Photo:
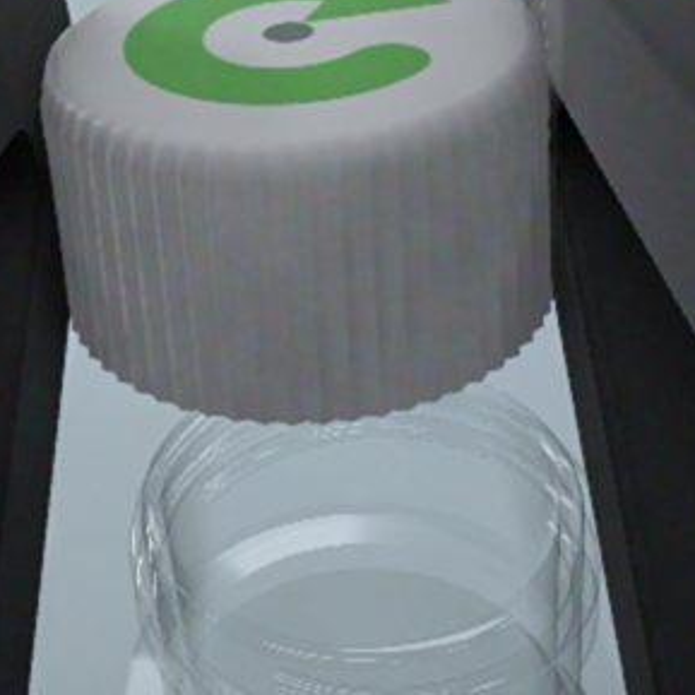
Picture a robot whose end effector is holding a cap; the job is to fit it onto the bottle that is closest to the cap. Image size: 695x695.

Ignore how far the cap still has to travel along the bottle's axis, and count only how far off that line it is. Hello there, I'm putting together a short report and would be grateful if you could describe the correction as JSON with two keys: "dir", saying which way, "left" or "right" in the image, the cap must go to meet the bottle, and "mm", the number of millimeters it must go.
{"dir": "right", "mm": 2.2}

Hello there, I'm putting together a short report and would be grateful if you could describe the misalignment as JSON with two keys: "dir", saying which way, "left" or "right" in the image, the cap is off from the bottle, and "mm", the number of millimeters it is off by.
{"dir": "left", "mm": 2.2}

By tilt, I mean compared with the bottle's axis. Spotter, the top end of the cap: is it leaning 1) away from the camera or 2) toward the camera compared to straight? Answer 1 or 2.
1

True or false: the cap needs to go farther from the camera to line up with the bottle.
False
